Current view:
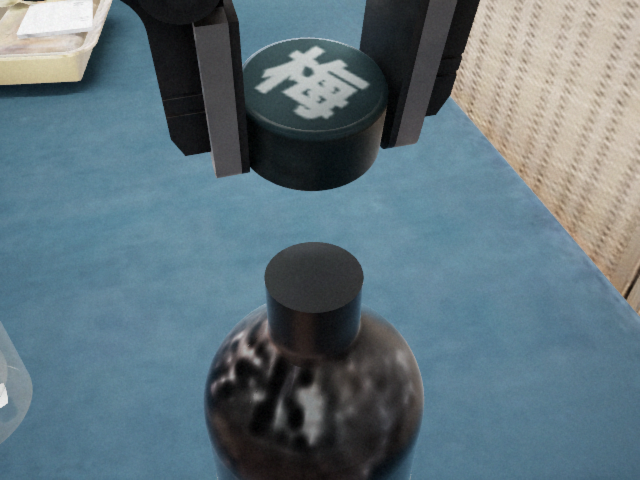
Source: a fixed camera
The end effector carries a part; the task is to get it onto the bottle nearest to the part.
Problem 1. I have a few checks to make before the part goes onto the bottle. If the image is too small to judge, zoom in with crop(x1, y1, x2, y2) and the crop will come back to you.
crop(130, 0, 500, 370)
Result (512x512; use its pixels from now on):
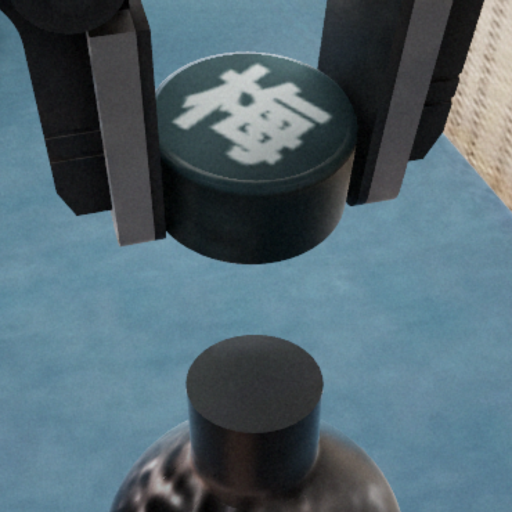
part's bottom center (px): (248,191)
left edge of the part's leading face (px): (149,189)
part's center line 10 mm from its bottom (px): (250,140)
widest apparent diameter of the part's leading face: 195 px
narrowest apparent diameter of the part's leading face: 138 px
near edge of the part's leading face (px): (247,265)
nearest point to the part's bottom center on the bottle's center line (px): (254,213)
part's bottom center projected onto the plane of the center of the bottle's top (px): (249,357)

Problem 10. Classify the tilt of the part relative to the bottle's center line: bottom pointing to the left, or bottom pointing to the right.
left

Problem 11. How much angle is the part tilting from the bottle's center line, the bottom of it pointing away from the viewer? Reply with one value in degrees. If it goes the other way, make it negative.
11.5

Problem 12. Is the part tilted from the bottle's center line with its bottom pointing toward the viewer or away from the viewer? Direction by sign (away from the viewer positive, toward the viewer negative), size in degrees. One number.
11.5

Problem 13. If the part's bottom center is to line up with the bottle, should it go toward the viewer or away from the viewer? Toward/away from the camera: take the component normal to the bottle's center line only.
toward

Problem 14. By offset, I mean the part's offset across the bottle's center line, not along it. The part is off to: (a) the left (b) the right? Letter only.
a

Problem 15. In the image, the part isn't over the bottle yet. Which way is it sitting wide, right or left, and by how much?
Left, 1 mm
